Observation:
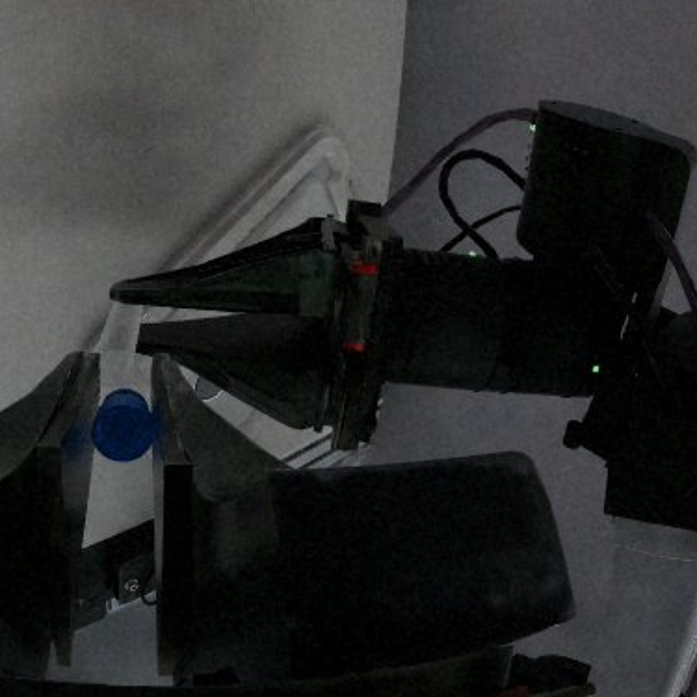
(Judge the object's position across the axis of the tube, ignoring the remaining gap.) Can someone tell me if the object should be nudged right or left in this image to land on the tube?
It should be nudged left.
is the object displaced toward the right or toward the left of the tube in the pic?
toward the right
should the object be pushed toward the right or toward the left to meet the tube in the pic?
toward the left
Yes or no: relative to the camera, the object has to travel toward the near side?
No
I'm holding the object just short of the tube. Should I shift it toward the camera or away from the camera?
I should shift it away from the camera.
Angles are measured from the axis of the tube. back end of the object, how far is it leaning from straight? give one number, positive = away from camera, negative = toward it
-8°
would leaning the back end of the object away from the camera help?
yes
